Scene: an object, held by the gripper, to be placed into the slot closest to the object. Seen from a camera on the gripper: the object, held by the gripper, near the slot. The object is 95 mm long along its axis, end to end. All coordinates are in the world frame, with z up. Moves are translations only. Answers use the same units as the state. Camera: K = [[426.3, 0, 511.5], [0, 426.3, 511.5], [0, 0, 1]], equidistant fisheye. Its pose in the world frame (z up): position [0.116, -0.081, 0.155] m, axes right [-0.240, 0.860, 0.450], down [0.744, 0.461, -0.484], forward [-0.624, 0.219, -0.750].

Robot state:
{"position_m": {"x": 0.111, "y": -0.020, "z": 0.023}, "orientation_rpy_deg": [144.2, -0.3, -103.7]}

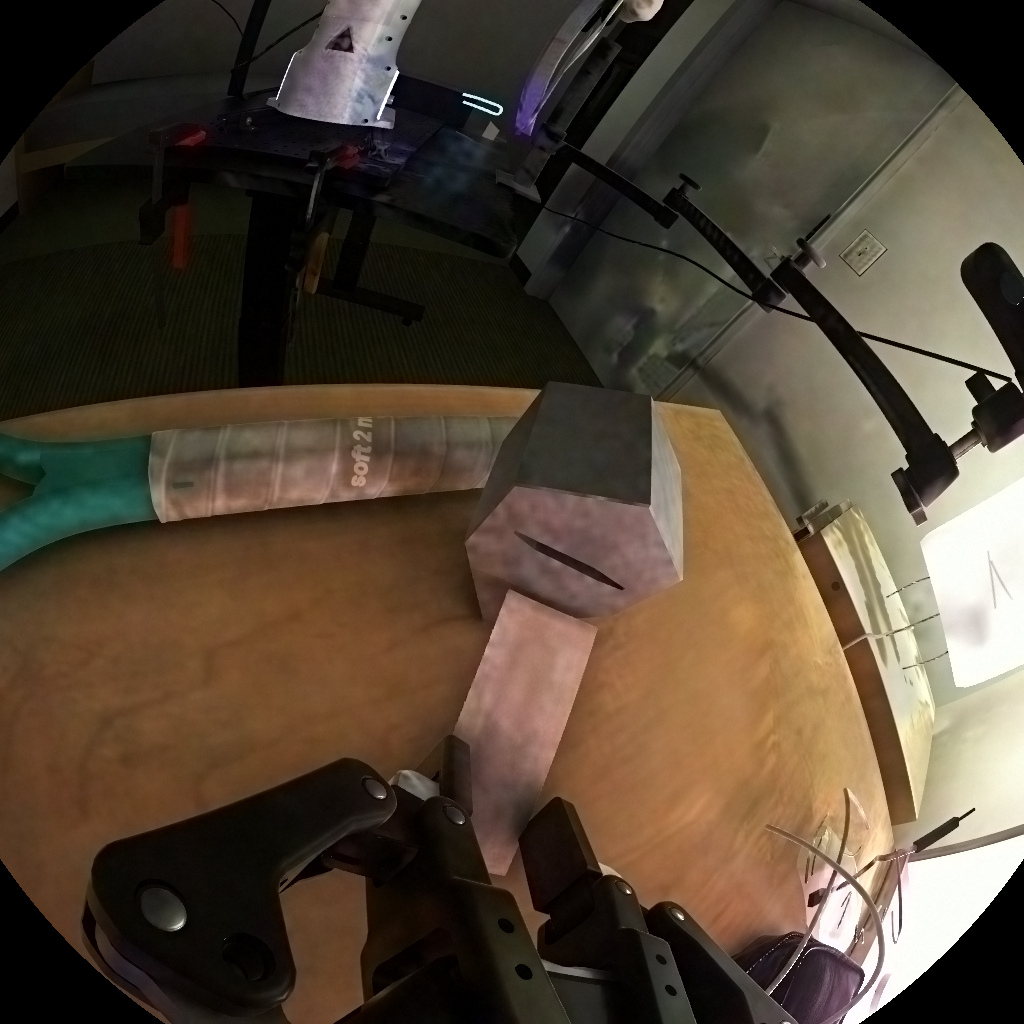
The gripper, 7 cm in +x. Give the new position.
{"x": 0.181, "y": -0.020, "z": 0.023}

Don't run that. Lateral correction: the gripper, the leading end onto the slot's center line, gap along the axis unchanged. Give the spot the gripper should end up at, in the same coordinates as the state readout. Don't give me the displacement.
{"x": 0.111, "y": -0.030, "z": 0.047}
